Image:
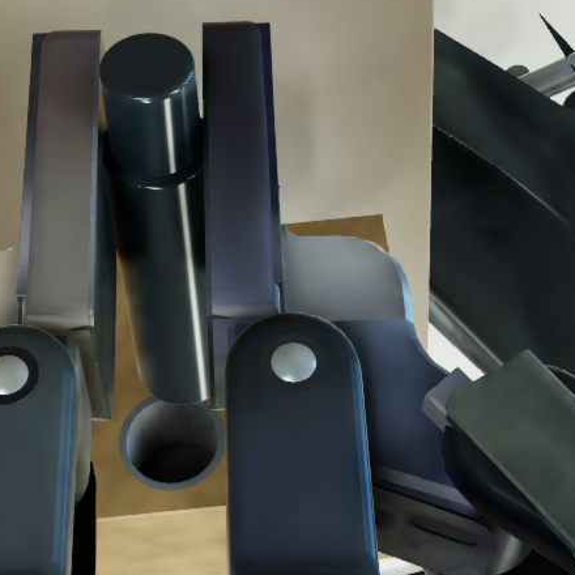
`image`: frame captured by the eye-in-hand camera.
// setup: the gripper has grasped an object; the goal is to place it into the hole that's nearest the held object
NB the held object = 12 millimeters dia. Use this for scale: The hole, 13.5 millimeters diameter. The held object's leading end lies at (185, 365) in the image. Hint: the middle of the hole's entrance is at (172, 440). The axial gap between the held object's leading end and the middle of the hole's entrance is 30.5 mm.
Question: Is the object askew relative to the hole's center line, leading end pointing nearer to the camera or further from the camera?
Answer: Nearer
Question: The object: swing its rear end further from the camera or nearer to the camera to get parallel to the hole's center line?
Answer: Nearer
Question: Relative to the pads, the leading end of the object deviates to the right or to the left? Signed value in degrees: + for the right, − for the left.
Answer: 2
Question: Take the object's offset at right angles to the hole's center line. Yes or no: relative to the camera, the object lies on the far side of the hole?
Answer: No
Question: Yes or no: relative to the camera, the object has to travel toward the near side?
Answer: No
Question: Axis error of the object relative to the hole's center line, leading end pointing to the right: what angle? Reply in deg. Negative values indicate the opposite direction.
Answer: -1
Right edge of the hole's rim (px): (217, 431)
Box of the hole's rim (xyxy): [126, 398, 218, 483]
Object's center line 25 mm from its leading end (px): (169, 245)
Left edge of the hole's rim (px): (126, 448)
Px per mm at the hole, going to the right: 6.9
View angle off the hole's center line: 27°
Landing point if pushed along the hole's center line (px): (201, 468)
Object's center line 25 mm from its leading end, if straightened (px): (167, 257)
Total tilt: 4°
